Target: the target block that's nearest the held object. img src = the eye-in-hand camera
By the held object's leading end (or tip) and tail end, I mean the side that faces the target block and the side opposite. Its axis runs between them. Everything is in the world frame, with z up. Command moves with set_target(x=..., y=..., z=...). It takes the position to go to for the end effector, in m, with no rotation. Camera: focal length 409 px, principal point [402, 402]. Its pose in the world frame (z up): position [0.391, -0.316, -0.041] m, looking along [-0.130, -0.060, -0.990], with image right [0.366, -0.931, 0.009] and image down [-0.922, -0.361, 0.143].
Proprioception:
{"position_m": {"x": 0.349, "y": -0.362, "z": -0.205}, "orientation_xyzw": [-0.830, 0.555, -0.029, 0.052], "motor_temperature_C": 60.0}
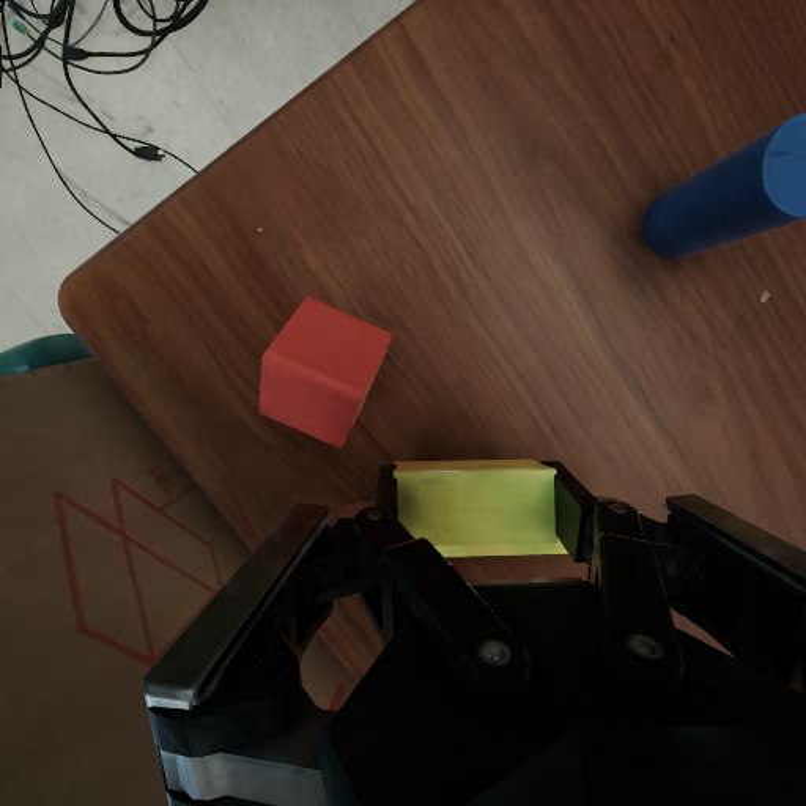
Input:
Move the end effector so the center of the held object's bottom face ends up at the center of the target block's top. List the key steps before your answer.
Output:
Now at {"x": 0.349, "y": -0.362, "z": -0.205}
Move by {"x": -0.013, "y": -0.015, "z": -0.004}
x: 0.349 - 0.013 = 0.336
y: -0.362 - 0.015 = -0.377
z: -0.205 - 0.004 = -0.209
So: set_target(x=0.336, y=-0.377, z=-0.209)
